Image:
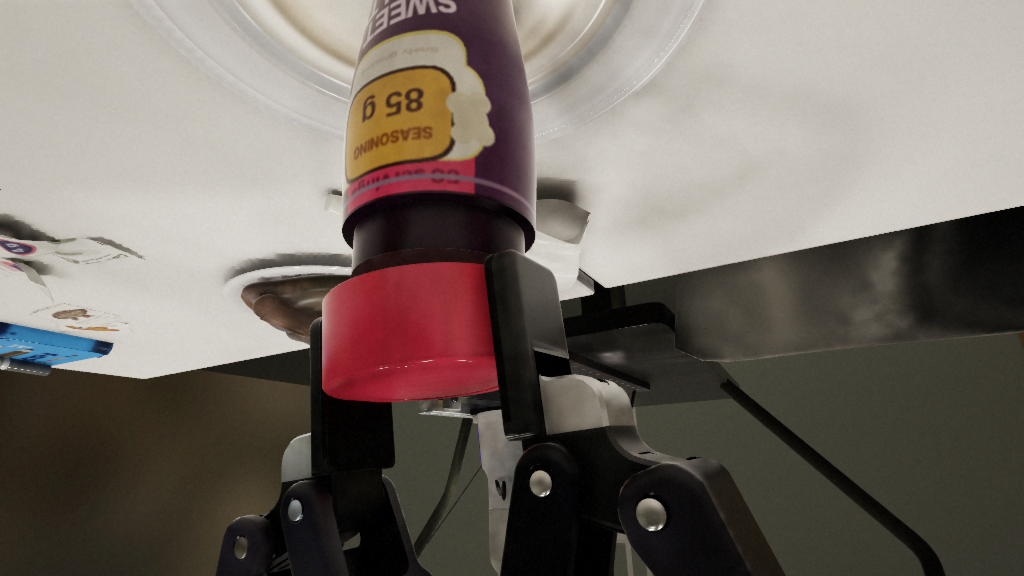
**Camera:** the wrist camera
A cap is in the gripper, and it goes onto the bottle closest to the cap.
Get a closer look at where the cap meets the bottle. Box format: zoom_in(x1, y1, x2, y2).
zoom_in(320, 200, 660, 540)
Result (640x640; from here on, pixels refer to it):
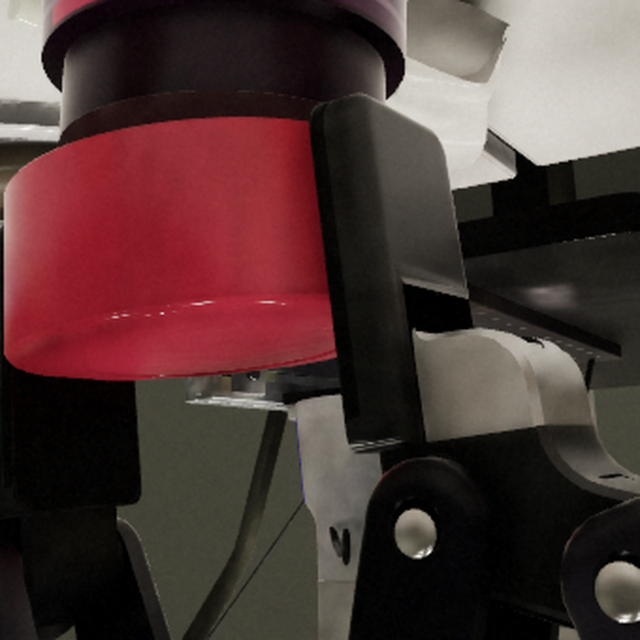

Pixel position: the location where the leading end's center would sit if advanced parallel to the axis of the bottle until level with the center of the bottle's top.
(209, 156)

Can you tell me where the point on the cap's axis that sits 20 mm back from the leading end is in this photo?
(219, 345)

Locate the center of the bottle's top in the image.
(226, 155)

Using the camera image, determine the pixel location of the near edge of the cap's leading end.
(208, 116)

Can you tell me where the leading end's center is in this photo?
(209, 190)

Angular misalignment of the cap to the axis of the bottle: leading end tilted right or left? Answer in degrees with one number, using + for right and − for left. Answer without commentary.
-5

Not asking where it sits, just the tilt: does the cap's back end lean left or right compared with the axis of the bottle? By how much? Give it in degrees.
right, 5 deg

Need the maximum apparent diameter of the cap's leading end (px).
397 px

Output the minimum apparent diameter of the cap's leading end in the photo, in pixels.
124 px

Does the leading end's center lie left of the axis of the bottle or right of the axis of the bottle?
left

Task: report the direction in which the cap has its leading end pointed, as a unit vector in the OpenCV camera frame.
[-0.12, -0.94, 0.32]
